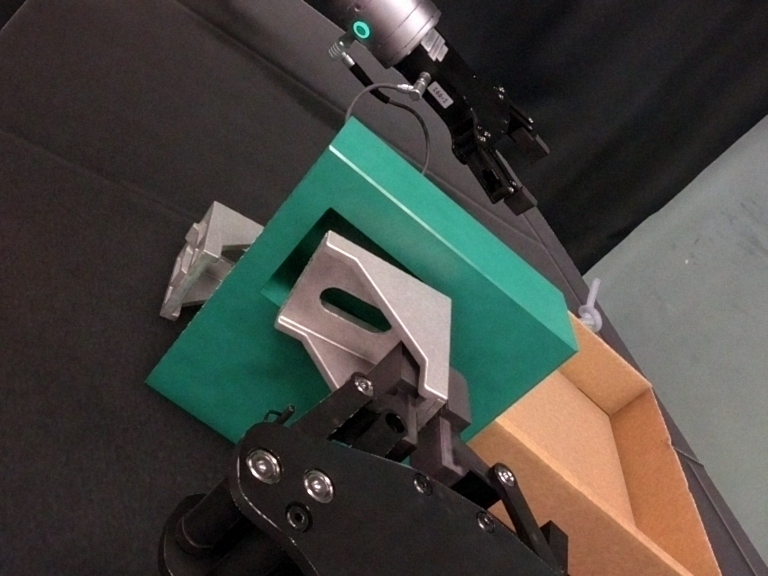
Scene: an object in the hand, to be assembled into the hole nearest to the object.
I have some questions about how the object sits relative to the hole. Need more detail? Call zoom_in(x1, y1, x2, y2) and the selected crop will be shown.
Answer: zoom_in(180, 30, 620, 470)
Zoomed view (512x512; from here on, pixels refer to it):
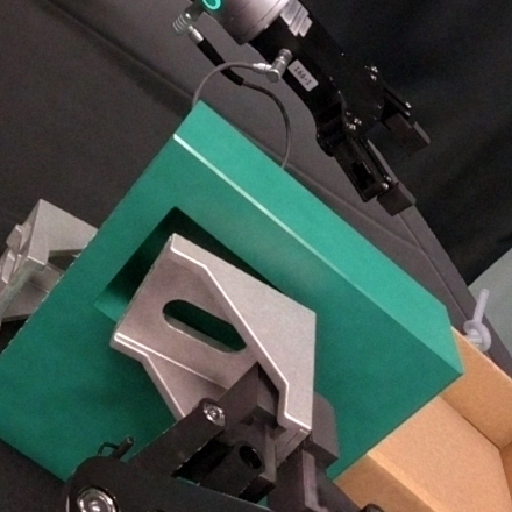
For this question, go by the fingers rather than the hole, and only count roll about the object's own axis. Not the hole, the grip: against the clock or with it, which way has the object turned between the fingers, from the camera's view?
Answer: against
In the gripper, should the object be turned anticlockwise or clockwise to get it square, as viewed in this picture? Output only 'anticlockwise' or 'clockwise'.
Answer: clockwise
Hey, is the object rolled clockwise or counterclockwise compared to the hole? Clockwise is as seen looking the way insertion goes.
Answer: Counterclockwise
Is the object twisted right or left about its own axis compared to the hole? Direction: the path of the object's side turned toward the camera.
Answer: Left
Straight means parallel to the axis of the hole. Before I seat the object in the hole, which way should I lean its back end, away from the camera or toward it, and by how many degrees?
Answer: Toward the camera, by 9 degrees.
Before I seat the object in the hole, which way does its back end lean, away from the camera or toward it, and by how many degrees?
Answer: Away from the camera, by 9 degrees.
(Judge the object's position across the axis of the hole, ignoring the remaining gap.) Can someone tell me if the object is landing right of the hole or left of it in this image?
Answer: It's landing right of it.
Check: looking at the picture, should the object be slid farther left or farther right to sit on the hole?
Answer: Farther left
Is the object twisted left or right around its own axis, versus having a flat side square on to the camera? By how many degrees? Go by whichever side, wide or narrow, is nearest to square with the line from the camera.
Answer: Right, 18 degrees
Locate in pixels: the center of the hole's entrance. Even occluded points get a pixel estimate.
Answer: (198, 308)
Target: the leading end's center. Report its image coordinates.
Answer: (216, 316)
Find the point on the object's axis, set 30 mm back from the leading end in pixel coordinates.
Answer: (196, 400)
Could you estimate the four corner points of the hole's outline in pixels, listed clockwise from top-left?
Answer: (174, 204), (309, 312), (220, 399), (91, 304)
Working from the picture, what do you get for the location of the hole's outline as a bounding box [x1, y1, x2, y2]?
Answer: [91, 204, 309, 399]
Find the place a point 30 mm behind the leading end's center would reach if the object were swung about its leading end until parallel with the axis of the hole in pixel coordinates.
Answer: (196, 382)
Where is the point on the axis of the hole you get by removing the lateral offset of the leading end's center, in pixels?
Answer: (196, 314)
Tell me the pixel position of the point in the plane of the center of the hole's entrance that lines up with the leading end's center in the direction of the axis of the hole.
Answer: (217, 310)
